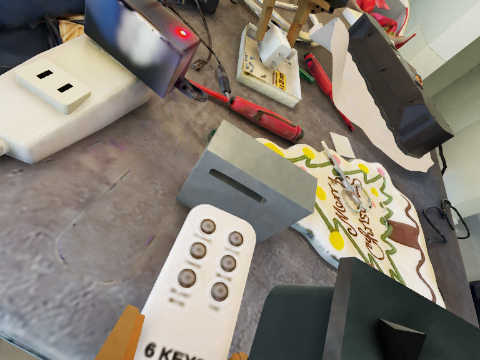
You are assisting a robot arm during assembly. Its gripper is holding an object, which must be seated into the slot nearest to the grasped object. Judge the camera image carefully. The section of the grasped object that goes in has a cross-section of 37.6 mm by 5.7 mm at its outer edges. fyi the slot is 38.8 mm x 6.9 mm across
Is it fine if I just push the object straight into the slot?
No. Roll the object 7° clockwise, as seen from its tail end. Then slide it straight in.
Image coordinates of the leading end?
(227, 214)
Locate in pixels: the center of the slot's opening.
(238, 186)
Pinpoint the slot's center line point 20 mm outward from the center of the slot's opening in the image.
(228, 214)
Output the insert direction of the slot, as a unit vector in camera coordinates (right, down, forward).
[0.27, -0.73, 0.63]
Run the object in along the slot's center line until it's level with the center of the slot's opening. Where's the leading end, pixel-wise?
(238, 185)
